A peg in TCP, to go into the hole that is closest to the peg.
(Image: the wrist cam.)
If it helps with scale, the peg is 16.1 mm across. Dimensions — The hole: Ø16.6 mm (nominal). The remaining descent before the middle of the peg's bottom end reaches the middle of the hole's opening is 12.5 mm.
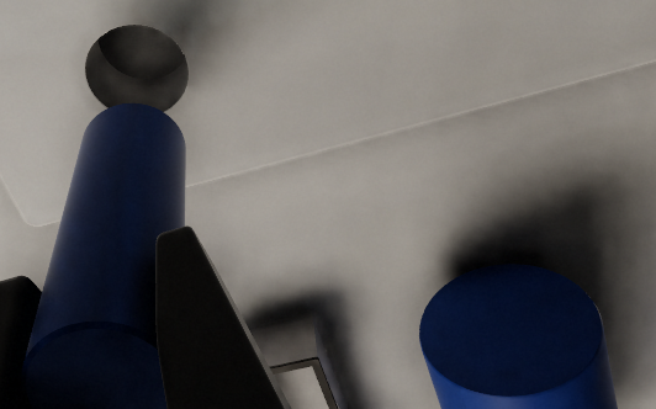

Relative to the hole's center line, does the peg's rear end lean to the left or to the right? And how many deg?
Right, 1.4°
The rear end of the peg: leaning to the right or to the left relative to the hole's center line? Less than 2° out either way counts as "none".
none
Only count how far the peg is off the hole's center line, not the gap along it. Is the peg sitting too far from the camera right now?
Yes
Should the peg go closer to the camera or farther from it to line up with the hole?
Closer
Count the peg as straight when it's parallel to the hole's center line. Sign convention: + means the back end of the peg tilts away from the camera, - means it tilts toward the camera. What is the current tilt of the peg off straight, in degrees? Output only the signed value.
-4.4
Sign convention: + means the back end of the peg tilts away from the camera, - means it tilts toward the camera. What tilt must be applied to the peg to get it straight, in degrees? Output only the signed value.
+4.4
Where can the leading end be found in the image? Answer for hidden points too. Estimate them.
(133, 148)
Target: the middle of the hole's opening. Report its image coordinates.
(136, 72)
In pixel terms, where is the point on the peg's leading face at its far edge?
(124, 192)
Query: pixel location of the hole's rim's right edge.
(187, 83)
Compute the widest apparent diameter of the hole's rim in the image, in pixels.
103 px
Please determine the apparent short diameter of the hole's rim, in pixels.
90 px
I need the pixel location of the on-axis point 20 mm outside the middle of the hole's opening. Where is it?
(122, 137)
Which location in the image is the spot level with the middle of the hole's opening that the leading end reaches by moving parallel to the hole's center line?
(141, 108)
